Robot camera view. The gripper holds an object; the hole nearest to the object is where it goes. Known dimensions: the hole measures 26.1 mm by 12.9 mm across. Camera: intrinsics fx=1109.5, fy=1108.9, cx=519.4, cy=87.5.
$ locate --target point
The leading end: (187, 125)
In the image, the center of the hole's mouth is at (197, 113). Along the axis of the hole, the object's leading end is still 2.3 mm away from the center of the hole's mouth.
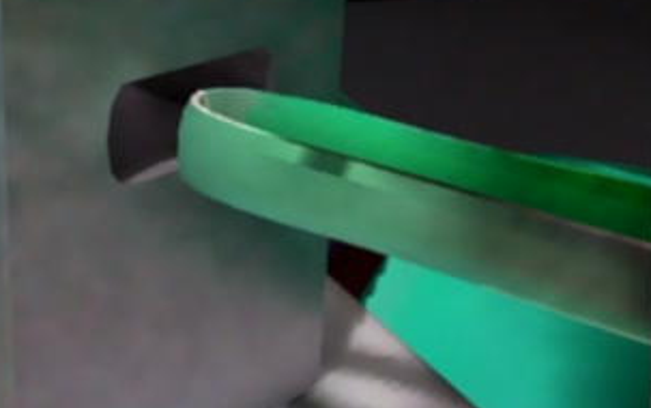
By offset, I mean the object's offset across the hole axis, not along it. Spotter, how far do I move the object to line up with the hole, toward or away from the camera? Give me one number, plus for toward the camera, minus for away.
-3.1 mm
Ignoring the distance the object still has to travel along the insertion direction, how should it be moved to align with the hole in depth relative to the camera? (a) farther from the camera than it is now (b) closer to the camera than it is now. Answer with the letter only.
a
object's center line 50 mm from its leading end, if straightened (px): (554, 277)
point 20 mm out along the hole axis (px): (323, 164)
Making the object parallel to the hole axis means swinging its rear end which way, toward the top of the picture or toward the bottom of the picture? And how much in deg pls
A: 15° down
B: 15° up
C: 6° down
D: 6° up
C
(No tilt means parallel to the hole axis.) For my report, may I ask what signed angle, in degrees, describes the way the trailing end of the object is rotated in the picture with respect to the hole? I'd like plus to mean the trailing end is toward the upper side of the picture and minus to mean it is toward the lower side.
+6°
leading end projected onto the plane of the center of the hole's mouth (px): (173, 120)
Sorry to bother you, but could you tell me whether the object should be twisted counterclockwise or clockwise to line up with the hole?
Counterclockwise
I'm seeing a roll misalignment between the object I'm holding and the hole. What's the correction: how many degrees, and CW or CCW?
8° CCW
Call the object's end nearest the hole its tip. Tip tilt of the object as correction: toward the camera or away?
As correction, the tip should be tilted 13° away from the camera.
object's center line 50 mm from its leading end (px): (598, 242)
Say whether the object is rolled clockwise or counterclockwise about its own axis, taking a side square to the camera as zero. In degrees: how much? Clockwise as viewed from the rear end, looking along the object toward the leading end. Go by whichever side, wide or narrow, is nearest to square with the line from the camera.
counterclockwise, 20°
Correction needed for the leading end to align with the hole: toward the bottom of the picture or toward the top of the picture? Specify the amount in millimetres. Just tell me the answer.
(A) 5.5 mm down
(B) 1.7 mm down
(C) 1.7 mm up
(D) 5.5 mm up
C
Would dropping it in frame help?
No
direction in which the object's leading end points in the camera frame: [-0.94, -0.24, 0.24]
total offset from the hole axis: 3.6 mm
